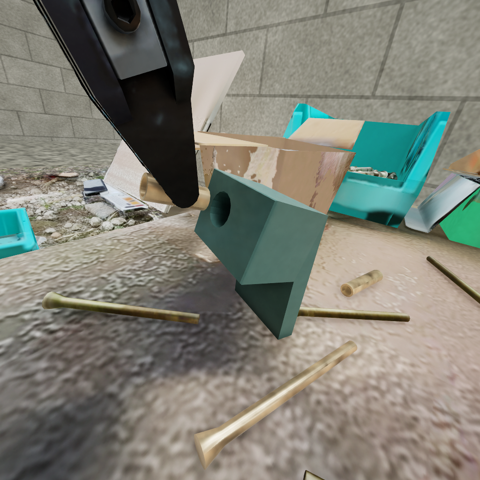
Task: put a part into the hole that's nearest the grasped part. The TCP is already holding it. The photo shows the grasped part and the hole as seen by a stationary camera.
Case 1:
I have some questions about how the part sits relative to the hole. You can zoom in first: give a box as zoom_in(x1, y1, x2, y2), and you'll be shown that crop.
zoom_in(80, 100, 250, 270)
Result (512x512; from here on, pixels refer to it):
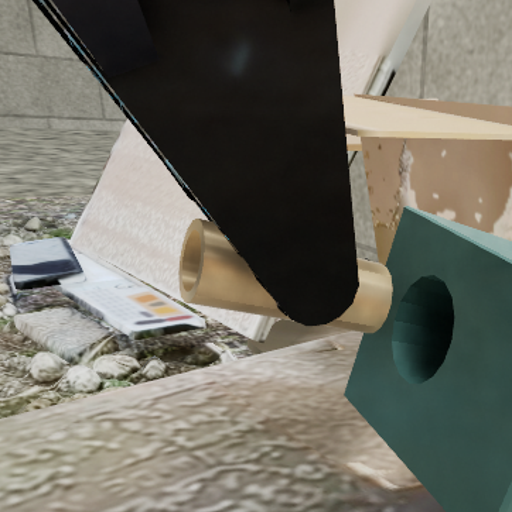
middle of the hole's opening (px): [421, 329]
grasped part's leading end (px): [373, 298]
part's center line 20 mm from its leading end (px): [198, 262]
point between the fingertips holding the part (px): [322, 315]
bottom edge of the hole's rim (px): [410, 383]
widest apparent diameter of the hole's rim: 109 px
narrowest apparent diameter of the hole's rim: 59 px
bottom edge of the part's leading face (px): [367, 333]
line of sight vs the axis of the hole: 57 degrees
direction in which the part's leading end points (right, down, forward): [0.77, 0.06, 0.64]
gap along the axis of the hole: 7.5 mm
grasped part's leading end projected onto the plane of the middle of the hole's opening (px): [425, 310]
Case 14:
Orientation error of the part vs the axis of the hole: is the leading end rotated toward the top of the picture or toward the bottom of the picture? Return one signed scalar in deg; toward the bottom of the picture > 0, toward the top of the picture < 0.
-1
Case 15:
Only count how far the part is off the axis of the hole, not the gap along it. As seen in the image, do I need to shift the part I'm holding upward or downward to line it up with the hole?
downward
